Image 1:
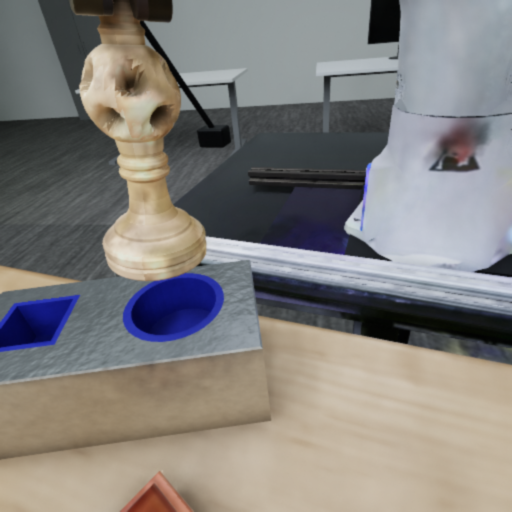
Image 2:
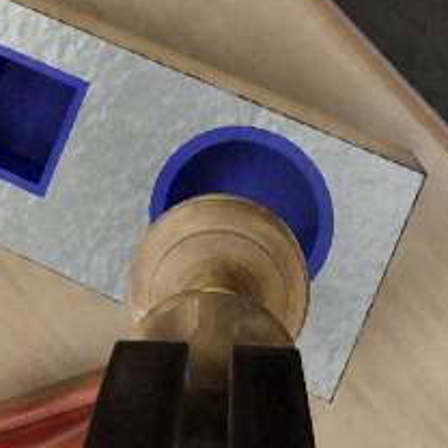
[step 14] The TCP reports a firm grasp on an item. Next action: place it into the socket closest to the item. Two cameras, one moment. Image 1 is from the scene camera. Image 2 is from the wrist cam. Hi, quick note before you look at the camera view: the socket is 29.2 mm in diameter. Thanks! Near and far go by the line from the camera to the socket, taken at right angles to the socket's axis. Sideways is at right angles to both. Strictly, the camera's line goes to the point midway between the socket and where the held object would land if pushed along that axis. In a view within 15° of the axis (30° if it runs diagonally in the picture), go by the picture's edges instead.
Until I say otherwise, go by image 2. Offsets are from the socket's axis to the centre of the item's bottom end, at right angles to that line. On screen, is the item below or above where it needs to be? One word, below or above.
below
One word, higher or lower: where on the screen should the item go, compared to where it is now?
higher
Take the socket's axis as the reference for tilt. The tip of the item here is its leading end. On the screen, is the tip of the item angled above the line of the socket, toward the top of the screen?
Yes
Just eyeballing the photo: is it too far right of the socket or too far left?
It's too far left.
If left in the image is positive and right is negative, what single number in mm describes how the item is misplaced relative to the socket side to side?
+0.8 mm
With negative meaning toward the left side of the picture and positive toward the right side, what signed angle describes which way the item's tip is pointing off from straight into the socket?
-6.5°
